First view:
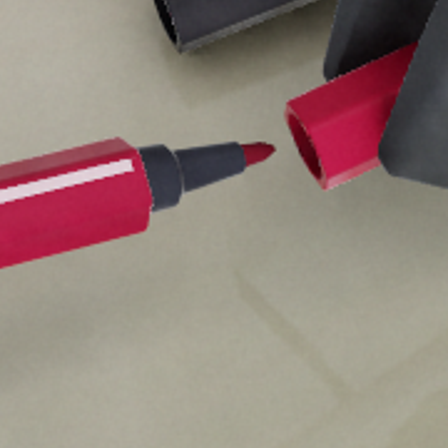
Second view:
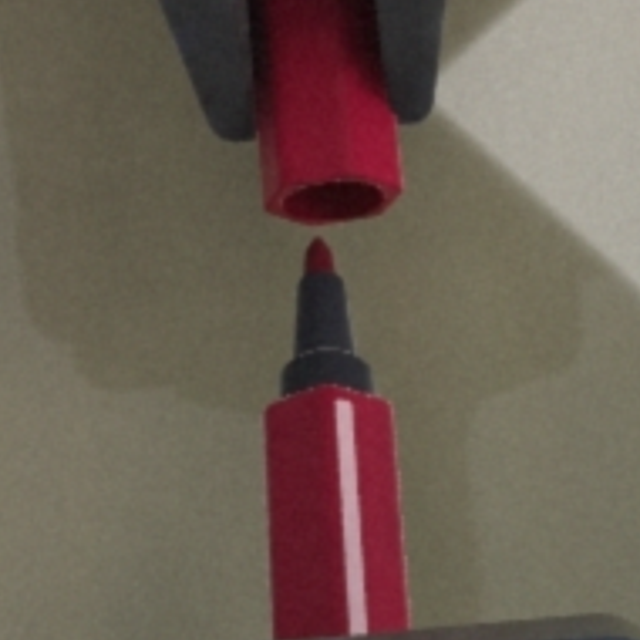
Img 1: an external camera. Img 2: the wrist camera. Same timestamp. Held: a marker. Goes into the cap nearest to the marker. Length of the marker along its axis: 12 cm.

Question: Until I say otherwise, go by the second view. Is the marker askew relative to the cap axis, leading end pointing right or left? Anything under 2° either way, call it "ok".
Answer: ok
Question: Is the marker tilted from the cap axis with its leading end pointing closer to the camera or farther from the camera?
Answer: farther
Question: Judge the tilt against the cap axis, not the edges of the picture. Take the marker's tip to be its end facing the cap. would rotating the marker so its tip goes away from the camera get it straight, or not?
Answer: no
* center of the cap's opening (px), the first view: [305, 146]
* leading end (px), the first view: [275, 147]
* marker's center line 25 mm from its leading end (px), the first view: [71, 198]
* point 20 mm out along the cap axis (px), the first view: [145, 220]
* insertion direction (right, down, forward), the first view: [0.89, -0.41, 0.22]
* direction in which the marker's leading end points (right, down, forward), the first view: [0.88, -0.22, 0.41]
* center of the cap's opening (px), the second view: [333, 201]
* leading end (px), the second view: [317, 237]
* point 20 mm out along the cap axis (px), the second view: [354, 438]
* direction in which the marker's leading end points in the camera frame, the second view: [-0.03, -0.79, 0.62]
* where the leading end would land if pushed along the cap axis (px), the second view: [314, 203]
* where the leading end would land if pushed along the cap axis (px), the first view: [299, 136]
